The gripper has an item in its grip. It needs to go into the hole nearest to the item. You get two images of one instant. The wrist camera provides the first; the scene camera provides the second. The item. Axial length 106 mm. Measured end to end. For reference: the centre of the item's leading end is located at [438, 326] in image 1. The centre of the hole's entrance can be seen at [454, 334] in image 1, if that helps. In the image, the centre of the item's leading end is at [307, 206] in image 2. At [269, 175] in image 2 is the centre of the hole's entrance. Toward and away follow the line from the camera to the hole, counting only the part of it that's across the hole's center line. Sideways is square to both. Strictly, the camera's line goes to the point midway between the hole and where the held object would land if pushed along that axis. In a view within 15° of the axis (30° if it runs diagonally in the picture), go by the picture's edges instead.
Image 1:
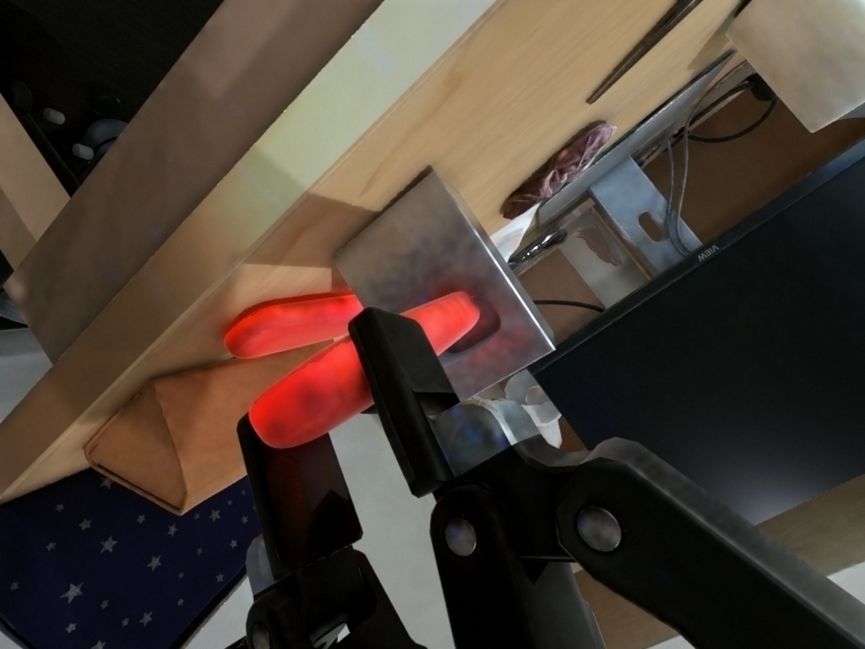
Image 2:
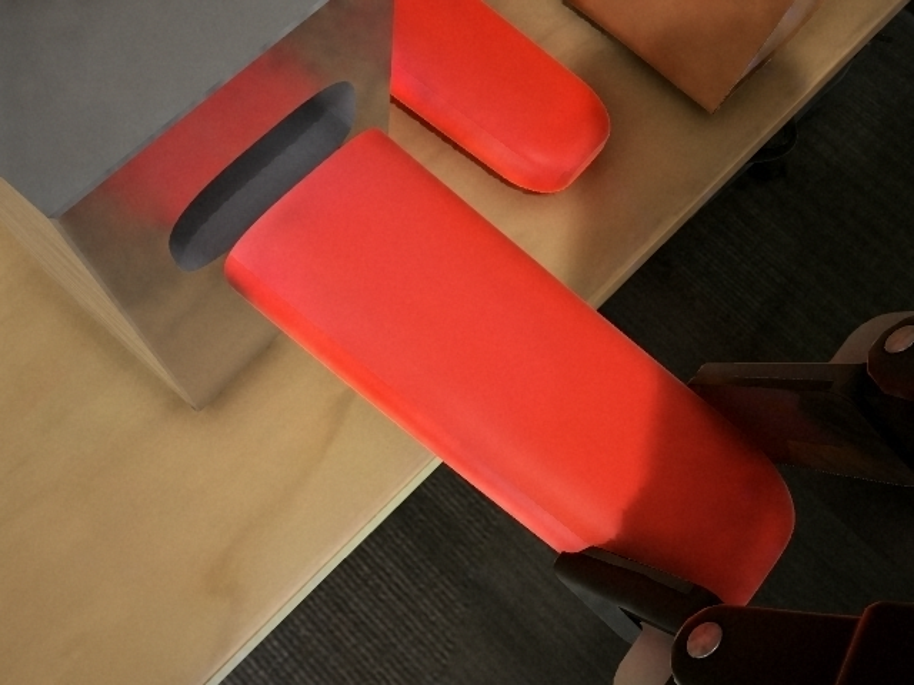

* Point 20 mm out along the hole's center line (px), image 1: [443, 341]
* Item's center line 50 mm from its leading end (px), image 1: [398, 349]
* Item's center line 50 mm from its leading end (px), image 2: [506, 370]
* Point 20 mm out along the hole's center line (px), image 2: [349, 242]
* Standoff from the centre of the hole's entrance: 6.2 mm
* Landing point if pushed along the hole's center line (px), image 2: [284, 187]
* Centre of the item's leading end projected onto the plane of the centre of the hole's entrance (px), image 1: [441, 324]

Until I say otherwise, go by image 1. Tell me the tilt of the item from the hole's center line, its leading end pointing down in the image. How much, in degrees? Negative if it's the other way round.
-1

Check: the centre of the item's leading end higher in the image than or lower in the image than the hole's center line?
Higher

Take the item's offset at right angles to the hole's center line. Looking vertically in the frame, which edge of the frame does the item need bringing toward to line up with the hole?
The bottom edge

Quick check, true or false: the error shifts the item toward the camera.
False

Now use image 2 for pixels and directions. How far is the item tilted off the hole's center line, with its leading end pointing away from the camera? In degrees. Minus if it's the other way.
1
